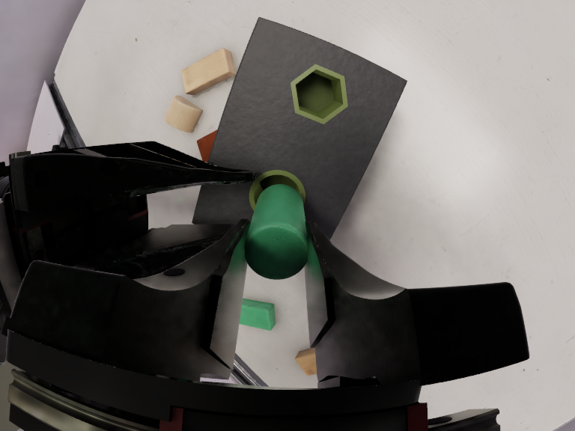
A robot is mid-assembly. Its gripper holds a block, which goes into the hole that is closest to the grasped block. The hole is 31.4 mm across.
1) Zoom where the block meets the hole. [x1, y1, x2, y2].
[170, 110, 350, 290]
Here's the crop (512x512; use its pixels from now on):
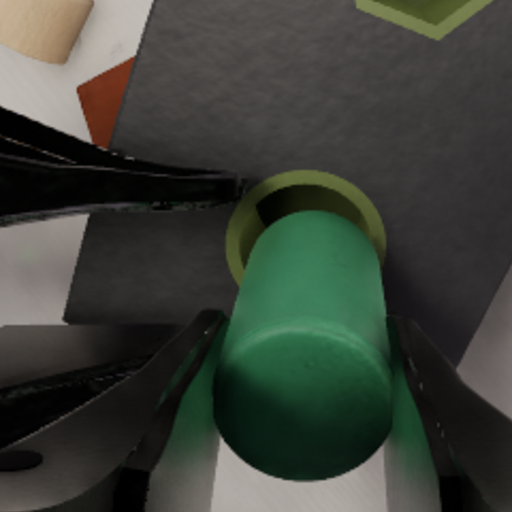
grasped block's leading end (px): (313, 272)
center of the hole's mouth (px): (305, 247)
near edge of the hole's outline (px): (310, 184)
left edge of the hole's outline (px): (238, 242)
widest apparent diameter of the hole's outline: 133 px
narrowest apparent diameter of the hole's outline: 123 px
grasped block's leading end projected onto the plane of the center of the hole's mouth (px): (314, 262)

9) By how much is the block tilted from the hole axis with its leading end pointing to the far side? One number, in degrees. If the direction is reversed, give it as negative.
4

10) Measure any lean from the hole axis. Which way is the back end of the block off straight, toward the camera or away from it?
Toward the camera, by 4°.

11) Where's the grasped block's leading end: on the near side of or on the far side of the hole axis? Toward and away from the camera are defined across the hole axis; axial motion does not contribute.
far side
